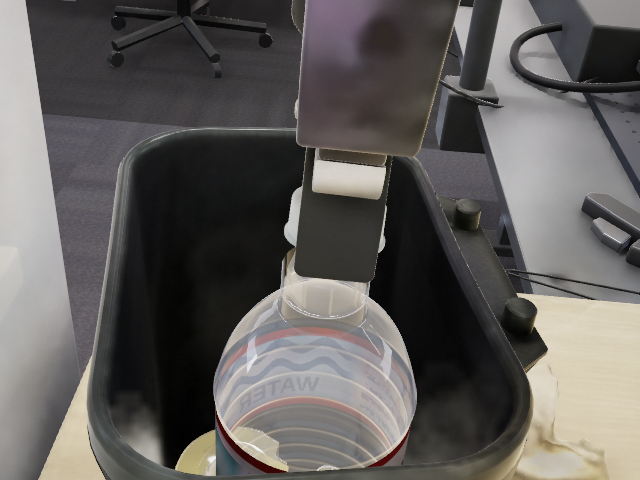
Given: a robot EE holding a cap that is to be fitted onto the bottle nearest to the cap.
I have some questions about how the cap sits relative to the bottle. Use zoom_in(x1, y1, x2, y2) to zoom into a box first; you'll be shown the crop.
zoom_in(250, 170, 390, 310)
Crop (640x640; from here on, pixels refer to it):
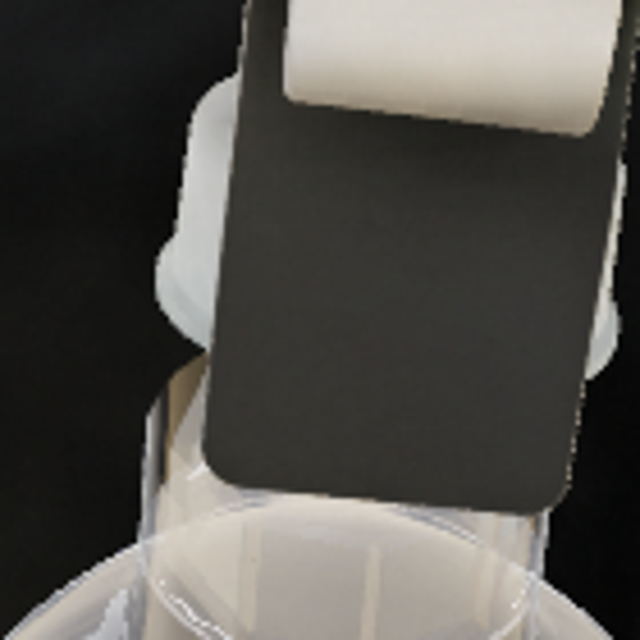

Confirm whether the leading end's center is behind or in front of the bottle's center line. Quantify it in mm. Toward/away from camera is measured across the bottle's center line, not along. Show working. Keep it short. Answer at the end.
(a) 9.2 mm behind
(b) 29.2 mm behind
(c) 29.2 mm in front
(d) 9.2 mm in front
Leading end at (386, 309), bottle at (351, 439)
Gap along the axis ≈ 3.5 mm
Pushed straight on, it lands at (381, 354)
Its miss has a component of 86.9 px away from the viewer
Scale that way ≈ 9.49 px/mm
Offset = 86.9 / 9.49 = 9.2 mm
Answer: a

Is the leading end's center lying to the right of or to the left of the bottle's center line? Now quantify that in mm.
Right, 1.4 mm

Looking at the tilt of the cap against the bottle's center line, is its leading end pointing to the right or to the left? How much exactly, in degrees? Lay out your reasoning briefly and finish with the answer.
Leading end at (386, 309)
10 mm back along its center line: (406, 162)
If it were straight, that would be at (399, 176)
The difference has a component of 6.0 px to the right
At about 16.25 px/mm, that's 6.0 / 16.25 = 0.4 mm
Its rear end leans asin(0.4 / 10) = 2° that way, so its leading end points to the left
Answer: Left, 2°

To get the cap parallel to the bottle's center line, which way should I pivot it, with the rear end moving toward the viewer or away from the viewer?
Toward
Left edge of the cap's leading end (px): (156, 279)
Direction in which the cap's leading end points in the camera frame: [-0.12, 0.91, 0.40]
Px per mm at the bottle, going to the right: 16.3
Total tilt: 12°
